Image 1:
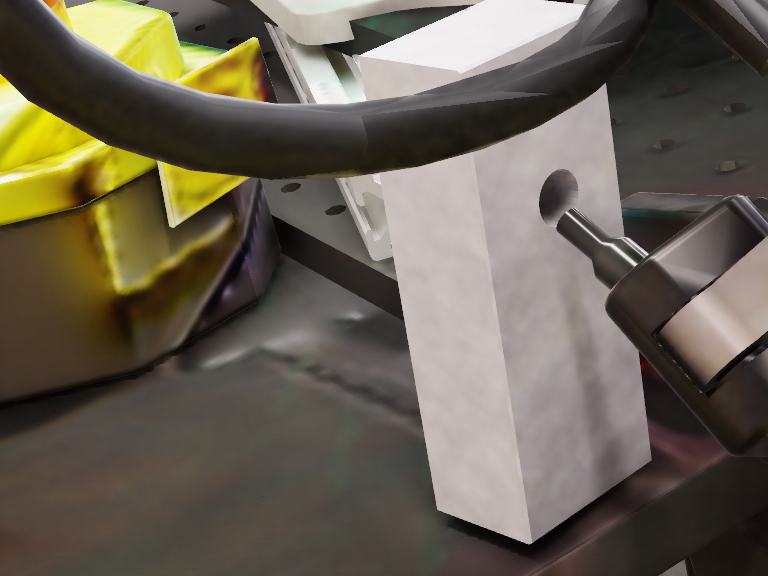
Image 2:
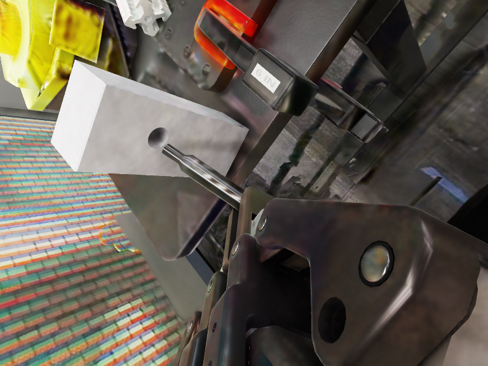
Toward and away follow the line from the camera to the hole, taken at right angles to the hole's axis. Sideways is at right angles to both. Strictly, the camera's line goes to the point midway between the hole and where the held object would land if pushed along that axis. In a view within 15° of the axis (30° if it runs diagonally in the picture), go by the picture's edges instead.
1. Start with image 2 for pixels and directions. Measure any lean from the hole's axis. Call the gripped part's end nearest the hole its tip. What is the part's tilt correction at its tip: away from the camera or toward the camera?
The tip needs 25° away from the camera.

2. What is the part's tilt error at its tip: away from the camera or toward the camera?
The tip is off by 25° toward the camera.

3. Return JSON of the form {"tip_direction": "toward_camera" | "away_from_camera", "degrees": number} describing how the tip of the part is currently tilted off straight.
{"tip_direction": "toward_camera", "degrees": 25}

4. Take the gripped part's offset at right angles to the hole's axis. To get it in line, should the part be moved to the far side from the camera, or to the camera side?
To the camera side, 3.8 mm.

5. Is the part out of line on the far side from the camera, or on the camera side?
On the far side from the camera, 3.8 mm.

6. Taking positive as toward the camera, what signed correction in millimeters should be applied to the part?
+3.8 mm

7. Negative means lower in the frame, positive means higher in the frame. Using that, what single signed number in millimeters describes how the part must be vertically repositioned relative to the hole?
+1.7 mm

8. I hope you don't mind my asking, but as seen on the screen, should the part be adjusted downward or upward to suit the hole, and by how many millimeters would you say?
Upward, 1.7 mm
